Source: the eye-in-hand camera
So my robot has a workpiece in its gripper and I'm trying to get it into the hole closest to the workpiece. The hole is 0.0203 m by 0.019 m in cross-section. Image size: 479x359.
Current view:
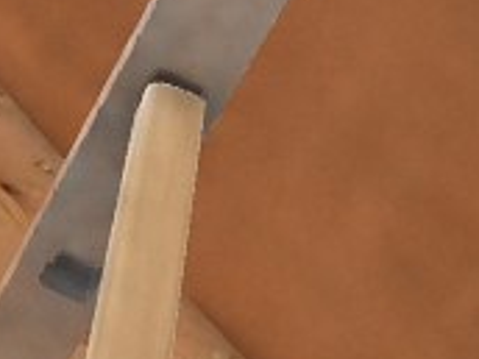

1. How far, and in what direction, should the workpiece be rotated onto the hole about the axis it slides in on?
6 degrees clockwise
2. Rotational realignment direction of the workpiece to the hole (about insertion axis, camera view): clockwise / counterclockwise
clockwise
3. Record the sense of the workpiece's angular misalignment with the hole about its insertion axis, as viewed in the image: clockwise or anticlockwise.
anticlockwise
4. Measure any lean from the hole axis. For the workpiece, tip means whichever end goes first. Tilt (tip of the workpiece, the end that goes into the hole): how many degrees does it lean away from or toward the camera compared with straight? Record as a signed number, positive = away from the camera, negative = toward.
-12°
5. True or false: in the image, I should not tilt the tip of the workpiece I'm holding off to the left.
False
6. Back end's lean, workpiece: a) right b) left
b
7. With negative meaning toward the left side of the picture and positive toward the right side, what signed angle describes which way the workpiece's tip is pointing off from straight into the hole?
+2°
